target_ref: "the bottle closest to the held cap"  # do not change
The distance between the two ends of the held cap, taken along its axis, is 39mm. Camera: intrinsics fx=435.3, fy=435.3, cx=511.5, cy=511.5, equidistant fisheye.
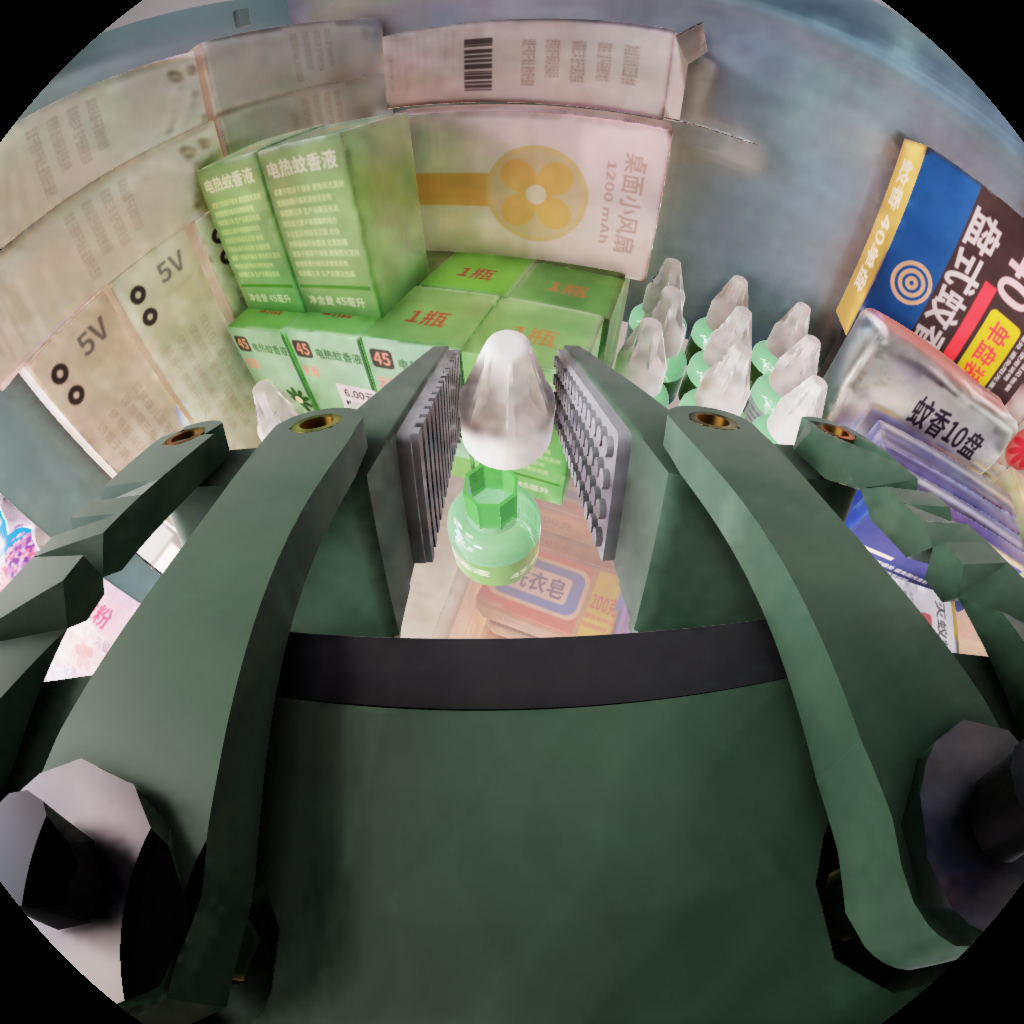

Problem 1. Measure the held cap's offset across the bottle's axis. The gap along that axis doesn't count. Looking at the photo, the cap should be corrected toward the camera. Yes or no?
No
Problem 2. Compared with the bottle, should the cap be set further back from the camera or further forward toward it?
Further back
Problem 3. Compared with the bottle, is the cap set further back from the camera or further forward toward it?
Further forward
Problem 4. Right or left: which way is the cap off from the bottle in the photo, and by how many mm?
Right, 6.4 mm
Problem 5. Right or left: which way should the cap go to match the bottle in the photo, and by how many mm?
Left, 6.4 mm
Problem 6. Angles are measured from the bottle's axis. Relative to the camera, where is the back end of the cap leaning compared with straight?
Toward the camera
